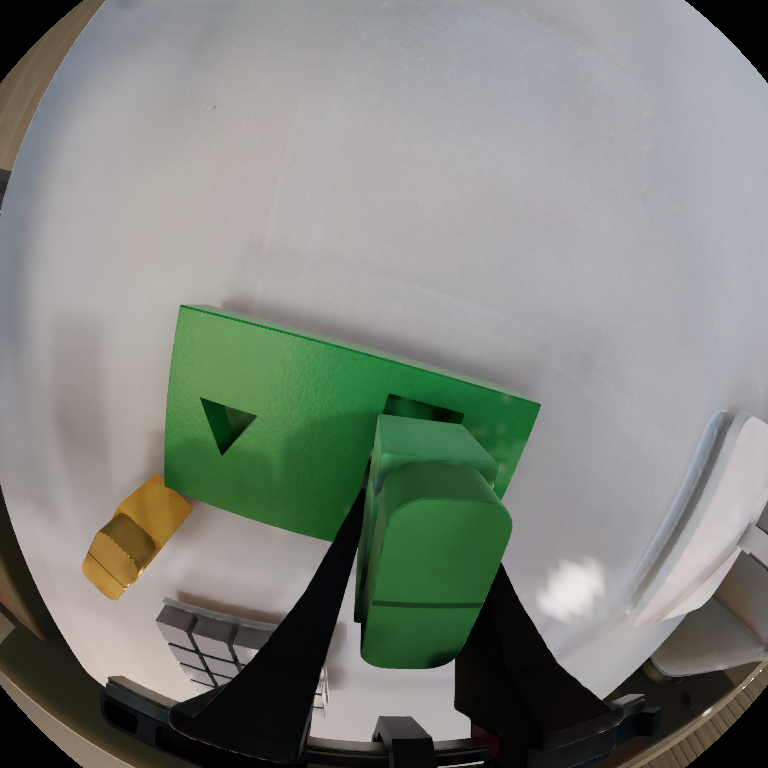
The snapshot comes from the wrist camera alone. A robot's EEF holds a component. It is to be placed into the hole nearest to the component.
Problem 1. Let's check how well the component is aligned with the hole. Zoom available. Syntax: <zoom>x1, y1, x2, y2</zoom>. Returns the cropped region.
<zoom>250, 280, 620, 650</zoom>
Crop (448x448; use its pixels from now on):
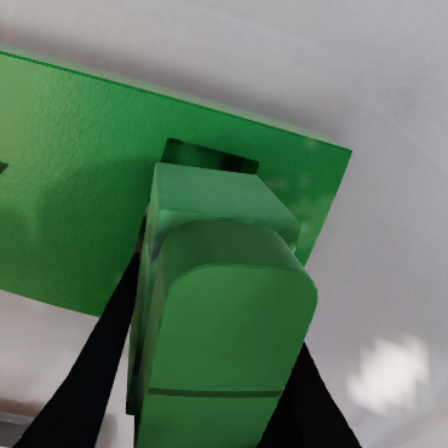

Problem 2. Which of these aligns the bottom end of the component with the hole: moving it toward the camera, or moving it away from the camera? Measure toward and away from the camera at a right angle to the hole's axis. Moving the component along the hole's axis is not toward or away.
toward

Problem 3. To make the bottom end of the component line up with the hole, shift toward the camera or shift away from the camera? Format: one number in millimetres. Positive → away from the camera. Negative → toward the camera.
-2

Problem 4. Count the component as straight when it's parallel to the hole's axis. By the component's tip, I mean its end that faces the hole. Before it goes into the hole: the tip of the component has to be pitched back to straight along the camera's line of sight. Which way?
Toward the lens

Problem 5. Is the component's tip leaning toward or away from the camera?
It's leaning away from the camera.

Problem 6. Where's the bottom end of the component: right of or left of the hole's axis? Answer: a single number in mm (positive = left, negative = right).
0

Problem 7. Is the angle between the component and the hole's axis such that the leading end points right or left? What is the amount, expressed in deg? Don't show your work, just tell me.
left, 1°

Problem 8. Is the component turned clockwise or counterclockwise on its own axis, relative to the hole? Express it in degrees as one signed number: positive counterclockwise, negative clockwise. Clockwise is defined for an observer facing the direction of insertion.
7

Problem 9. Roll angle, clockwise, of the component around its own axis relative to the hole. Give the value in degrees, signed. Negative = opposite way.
-7

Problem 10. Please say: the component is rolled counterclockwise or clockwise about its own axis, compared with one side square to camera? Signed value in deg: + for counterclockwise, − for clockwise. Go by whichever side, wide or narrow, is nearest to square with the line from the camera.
-20
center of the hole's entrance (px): x=186, y=234
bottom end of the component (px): x=190, y=262
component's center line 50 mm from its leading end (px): x=212, y=371
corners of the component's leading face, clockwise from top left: x=155, y=161, x=257, y=174, x=217, y=340, x=129, y=333
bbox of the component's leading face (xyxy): [129, 161, 257, 340]
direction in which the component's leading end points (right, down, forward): [-0.03, -0.16, 0.99]
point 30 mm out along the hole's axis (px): x=195, y=283
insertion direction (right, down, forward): [-0.03, -0.21, 0.98]
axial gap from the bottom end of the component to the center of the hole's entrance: 15 mm
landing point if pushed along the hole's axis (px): x=186, y=240
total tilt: 3°
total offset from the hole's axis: 2 mm
